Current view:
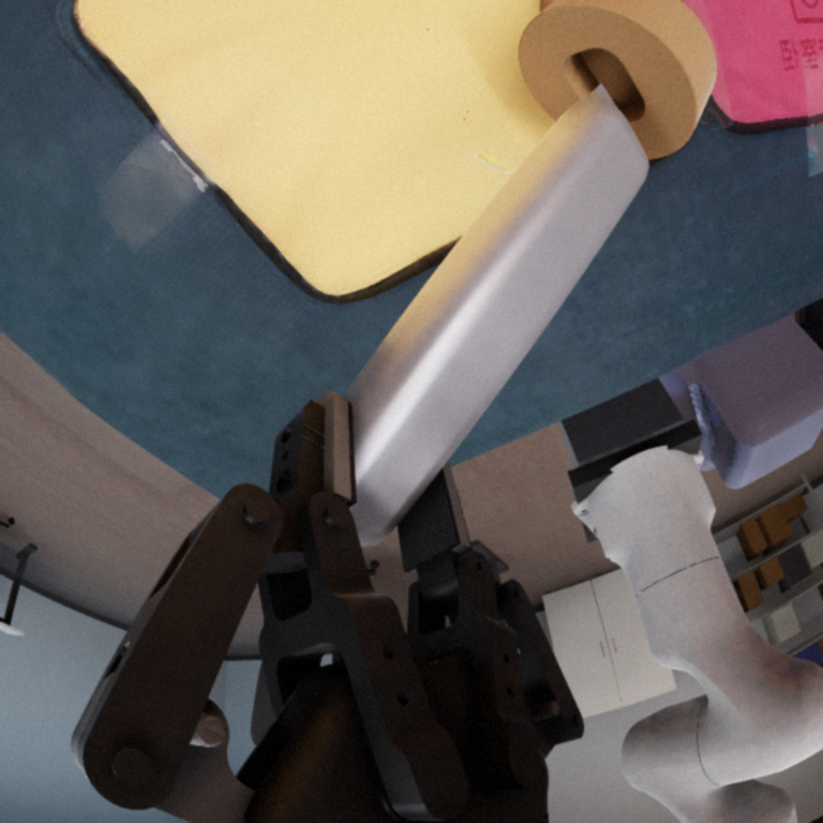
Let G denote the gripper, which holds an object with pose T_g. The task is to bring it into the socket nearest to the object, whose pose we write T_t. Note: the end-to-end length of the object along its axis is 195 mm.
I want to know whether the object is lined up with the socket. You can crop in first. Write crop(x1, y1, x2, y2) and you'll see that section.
crop(350, 0, 800, 450)
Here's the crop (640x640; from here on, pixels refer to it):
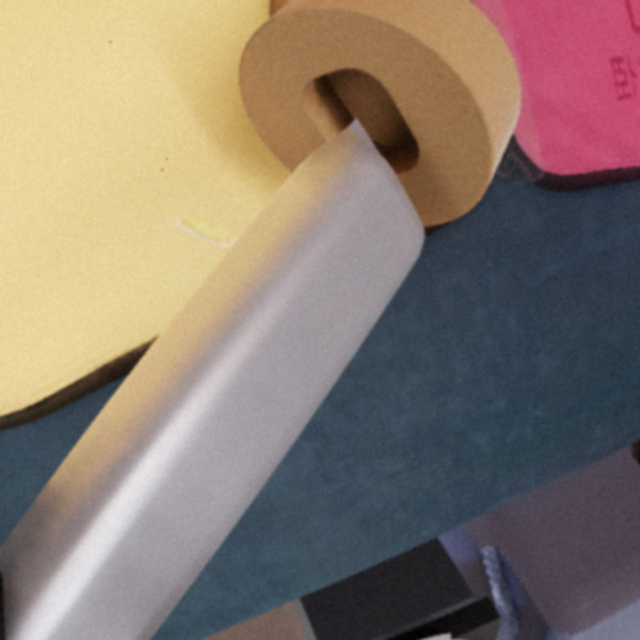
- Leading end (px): (389, 170)
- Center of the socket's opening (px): (360, 125)
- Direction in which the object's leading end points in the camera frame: [0.59, -0.80, -0.10]
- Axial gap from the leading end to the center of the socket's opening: 17 mm
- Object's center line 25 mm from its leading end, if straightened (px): (355, 222)
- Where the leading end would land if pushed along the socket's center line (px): (408, 140)
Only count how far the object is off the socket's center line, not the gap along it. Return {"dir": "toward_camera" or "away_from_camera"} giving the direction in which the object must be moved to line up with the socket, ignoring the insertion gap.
{"dir": "away_from_camera"}
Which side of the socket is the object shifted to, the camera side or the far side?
The camera side, 6 mm.
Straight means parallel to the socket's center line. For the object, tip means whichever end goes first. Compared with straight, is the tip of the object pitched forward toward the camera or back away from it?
The tip is pitched forward toward the camera.
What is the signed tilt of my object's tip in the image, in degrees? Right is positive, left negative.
2°
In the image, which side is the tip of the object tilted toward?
Right
